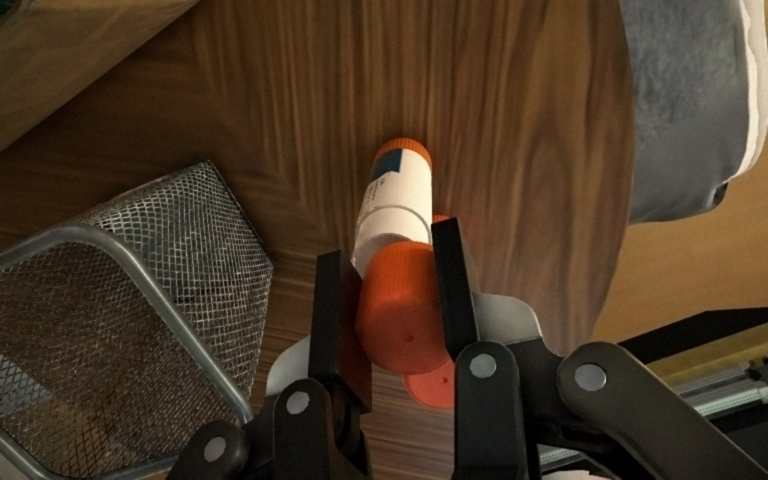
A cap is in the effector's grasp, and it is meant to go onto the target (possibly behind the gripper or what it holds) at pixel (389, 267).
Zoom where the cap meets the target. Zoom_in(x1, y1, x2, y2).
zoom_in(310, 190, 510, 390)
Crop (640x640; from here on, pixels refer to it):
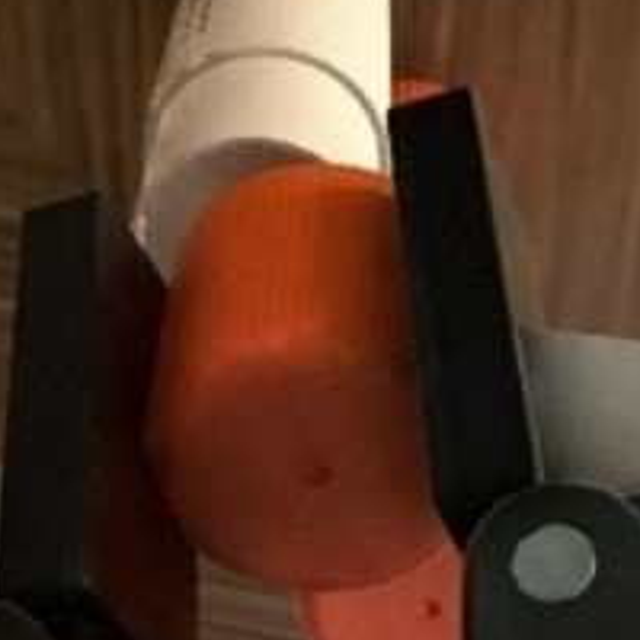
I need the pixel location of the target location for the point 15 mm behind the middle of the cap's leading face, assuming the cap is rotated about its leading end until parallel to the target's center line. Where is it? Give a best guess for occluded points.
[319, 387]
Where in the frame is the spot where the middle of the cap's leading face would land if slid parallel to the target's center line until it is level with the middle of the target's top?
[327, 236]
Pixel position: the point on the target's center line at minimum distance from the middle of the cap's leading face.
[246, 305]
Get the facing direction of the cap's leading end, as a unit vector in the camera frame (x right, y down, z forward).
[0.08, -0.52, 0.85]
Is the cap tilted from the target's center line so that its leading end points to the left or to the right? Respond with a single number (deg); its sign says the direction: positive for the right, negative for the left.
0
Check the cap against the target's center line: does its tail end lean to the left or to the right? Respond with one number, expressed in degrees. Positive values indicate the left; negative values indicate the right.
0
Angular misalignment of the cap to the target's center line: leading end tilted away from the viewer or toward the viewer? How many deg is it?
4 degrees toward
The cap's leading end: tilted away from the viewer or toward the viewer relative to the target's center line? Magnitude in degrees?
4 degrees toward
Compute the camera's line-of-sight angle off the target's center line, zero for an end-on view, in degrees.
30
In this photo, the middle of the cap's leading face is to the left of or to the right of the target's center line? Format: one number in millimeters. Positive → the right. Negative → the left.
7
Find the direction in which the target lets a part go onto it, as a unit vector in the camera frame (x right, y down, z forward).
[0.07, -0.45, 0.89]
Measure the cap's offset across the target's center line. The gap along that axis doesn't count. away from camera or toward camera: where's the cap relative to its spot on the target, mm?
toward camera, 2 mm
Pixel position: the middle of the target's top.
[253, 249]
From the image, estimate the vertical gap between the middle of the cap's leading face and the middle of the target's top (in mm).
10
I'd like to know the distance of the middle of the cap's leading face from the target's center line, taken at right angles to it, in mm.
7
